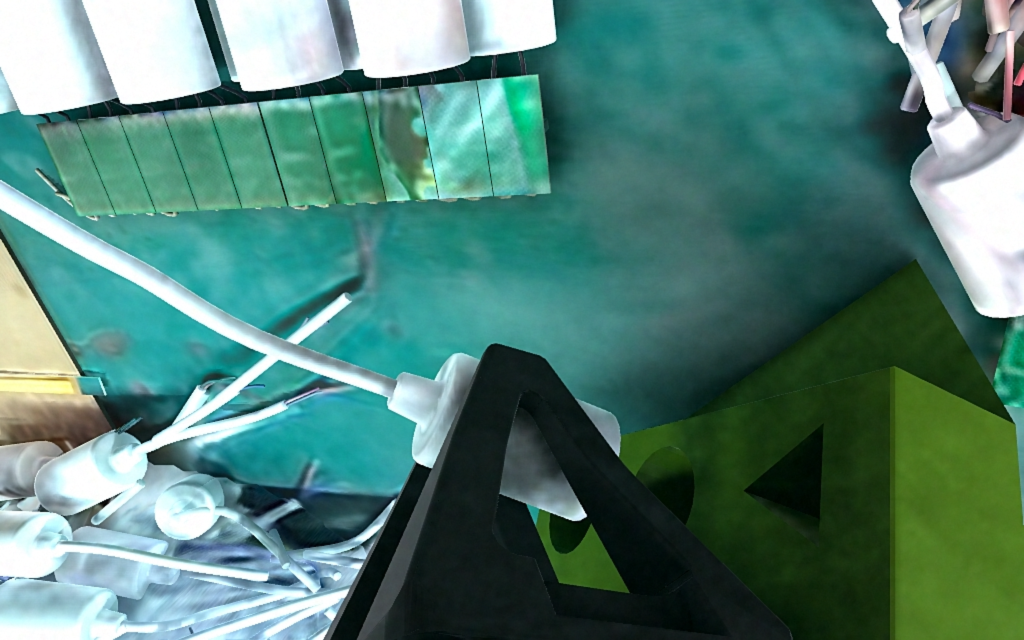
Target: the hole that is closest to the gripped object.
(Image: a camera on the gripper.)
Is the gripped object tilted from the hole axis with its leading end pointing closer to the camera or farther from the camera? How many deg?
4° closer
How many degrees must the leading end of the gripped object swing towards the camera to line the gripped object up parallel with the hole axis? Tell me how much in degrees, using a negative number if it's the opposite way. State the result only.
-4
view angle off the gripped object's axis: 65°
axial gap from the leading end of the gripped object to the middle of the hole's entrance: 23 mm
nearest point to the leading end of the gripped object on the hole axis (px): (581, 472)
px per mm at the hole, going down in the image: 4.0
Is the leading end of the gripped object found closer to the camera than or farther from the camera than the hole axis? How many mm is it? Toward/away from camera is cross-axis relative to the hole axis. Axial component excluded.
3 mm closer
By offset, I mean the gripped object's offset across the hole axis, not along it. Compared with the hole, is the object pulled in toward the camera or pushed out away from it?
Pulled in
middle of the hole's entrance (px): (658, 499)
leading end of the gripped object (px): (590, 465)
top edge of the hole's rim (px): (674, 446)
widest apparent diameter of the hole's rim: 112 px
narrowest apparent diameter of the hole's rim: 64 px
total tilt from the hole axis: 4°
